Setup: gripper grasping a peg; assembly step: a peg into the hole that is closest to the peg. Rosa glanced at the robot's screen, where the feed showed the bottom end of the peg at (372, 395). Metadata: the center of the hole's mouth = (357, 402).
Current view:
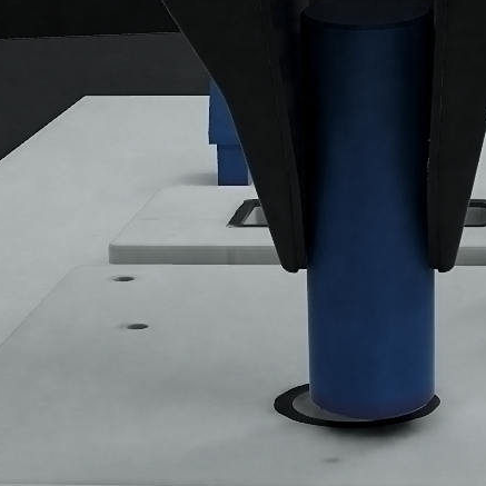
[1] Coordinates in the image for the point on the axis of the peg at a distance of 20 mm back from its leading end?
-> (368, 247)

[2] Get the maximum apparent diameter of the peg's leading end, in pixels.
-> 125

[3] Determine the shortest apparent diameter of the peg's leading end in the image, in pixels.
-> 50

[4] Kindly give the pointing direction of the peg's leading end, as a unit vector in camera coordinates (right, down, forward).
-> [0.02, 0.91, 0.42]

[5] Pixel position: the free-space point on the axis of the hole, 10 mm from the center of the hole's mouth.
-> (355, 329)

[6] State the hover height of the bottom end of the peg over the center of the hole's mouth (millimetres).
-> 3.7

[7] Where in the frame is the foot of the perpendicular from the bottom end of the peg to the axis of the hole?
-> (356, 375)

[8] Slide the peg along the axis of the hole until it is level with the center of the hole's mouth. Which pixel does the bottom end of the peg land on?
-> (372, 423)

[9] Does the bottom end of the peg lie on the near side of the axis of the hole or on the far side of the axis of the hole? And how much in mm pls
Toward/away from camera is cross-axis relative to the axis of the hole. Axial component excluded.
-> 9.3 mm to the near side

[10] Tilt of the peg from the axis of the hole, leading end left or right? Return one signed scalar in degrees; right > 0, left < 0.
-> 0

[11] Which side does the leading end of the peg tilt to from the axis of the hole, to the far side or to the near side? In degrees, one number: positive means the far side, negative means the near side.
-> 6

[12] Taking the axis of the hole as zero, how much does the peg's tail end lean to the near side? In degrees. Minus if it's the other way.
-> 6
